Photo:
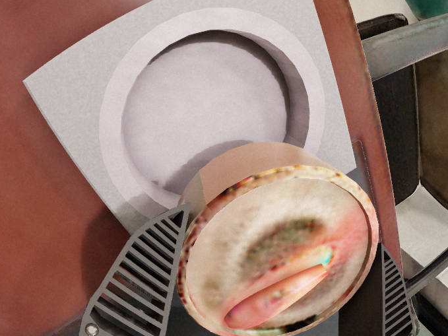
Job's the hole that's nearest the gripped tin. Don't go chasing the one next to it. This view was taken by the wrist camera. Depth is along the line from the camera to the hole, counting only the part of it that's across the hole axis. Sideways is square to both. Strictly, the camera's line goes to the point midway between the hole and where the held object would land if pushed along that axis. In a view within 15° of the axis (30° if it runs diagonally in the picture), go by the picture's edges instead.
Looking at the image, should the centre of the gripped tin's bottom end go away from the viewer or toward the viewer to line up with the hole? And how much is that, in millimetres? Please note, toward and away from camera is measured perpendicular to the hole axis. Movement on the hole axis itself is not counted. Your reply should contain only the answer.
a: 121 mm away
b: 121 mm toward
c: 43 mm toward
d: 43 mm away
c
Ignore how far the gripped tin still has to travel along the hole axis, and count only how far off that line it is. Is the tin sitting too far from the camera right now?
Yes
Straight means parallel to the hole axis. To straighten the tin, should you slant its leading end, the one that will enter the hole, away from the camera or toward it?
toward
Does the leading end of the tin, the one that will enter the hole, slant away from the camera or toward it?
away
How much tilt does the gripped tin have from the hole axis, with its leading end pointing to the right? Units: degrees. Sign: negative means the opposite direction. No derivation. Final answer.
3
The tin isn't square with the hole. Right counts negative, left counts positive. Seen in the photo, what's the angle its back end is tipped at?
3°
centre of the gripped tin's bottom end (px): (261, 226)
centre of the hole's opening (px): (222, 131)
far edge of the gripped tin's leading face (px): (301, 273)
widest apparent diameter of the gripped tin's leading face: 172 px
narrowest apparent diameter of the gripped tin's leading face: 144 px
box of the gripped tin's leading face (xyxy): [173, 141, 338, 292]
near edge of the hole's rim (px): (163, 48)
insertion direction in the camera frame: [-0.43, -0.45, 0.78]
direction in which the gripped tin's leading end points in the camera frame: [-0.32, -0.39, 0.86]
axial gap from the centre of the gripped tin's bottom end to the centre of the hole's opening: 9 mm
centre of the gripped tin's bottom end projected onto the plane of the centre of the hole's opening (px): (253, 215)
